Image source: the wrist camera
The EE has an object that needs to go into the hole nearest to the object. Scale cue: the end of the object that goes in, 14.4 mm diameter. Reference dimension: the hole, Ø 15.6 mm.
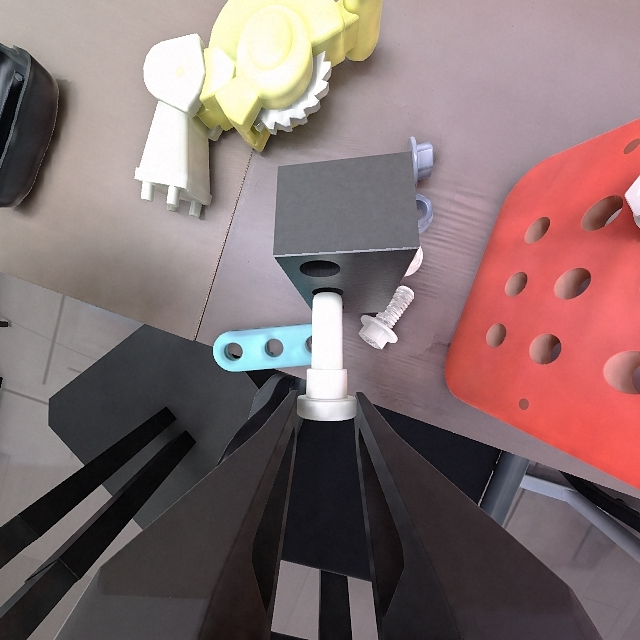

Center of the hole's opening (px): (327, 292)
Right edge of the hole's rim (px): (343, 292)
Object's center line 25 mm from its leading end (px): (327, 346)
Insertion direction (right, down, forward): [0.01, -0.98, 0.21]
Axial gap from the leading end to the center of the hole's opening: 1 mm
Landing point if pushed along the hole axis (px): (327, 292)
